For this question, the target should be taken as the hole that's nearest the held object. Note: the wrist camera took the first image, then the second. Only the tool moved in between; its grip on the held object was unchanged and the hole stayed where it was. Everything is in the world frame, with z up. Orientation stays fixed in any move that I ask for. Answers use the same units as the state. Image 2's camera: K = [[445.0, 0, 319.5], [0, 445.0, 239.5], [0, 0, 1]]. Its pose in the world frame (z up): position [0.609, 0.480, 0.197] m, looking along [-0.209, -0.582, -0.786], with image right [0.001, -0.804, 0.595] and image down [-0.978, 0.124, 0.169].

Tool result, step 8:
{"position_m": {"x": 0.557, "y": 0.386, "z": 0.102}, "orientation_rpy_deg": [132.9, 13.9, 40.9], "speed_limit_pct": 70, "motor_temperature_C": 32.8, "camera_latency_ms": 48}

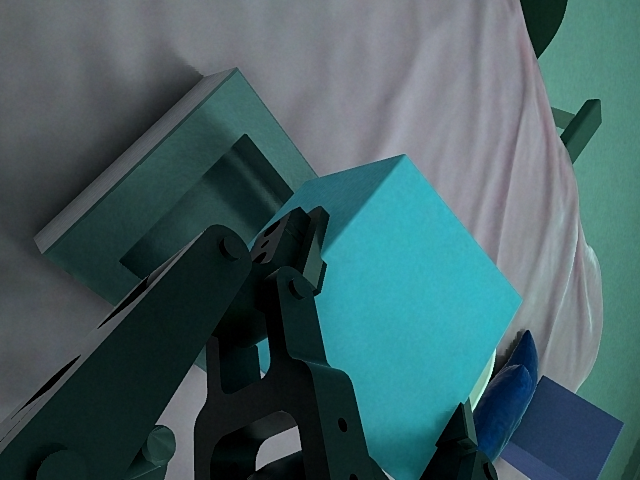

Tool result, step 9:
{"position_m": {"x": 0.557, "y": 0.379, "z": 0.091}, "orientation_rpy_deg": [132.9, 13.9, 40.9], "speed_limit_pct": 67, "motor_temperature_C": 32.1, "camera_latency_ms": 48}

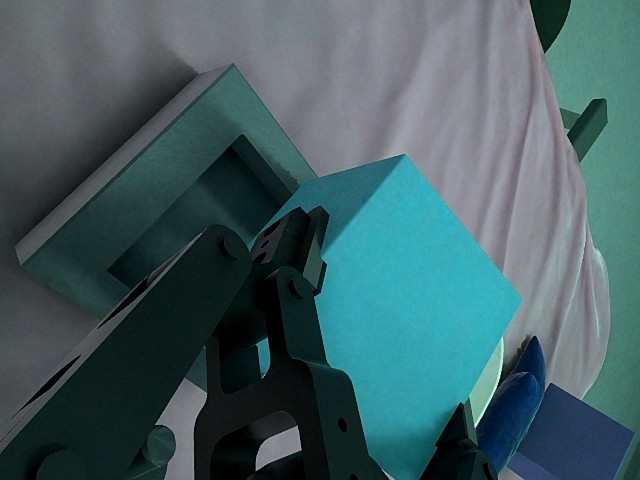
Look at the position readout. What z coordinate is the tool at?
0.091

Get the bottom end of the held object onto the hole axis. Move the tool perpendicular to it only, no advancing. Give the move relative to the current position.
{"x": 0.018, "y": 0.025, "z": 0.000}

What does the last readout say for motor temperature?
32.1 C

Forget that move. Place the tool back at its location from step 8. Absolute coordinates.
{"x": 0.557, "y": 0.386, "z": 0.102}
